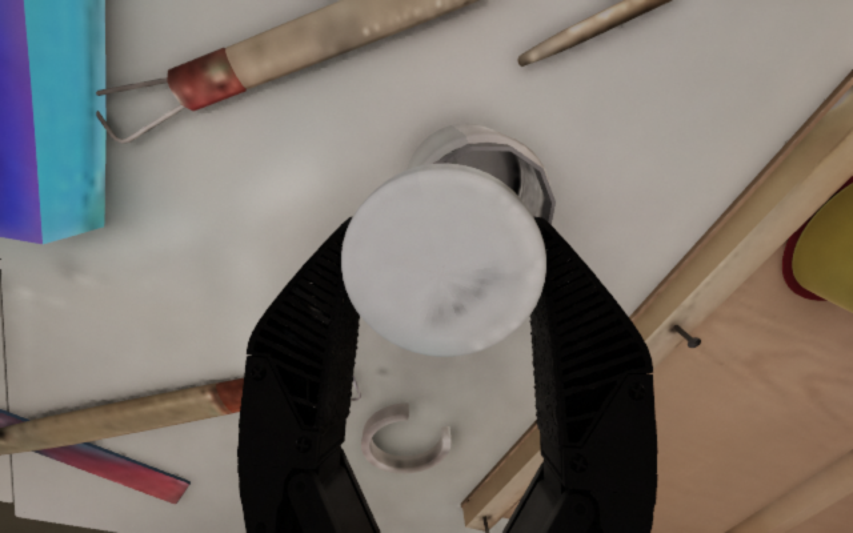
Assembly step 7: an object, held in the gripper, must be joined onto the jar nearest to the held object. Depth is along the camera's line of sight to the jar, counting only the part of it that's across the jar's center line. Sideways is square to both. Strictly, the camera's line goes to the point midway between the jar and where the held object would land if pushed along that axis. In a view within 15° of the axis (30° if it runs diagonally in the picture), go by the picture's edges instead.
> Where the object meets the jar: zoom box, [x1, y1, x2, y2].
[310, 40, 700, 430]
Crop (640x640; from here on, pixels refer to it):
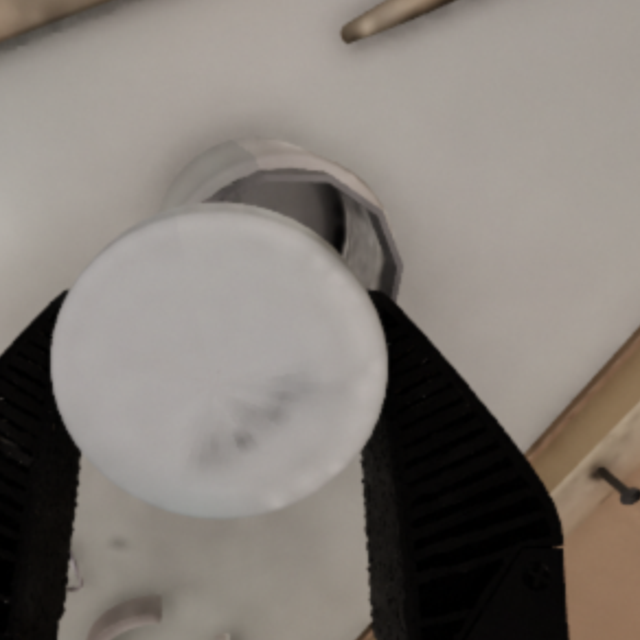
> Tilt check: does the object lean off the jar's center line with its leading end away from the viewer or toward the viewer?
away
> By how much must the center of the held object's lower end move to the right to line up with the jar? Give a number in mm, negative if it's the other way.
18.2
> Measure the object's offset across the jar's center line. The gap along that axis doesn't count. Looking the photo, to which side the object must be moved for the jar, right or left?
Right
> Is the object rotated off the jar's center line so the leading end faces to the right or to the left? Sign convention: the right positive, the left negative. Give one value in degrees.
7
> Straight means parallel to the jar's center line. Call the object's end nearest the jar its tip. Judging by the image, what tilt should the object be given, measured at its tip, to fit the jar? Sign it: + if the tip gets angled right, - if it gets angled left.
-7°
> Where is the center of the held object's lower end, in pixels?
[217, 362]
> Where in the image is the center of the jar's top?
[285, 295]
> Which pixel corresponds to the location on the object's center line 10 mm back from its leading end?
[214, 384]
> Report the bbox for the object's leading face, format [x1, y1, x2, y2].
[64, 201, 377, 490]
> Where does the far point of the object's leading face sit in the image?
[270, 483]
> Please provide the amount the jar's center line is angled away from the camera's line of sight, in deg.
23°
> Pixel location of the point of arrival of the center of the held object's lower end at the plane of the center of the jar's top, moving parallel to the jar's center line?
[207, 318]
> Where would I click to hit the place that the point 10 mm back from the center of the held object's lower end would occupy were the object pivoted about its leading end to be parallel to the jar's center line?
[222, 386]
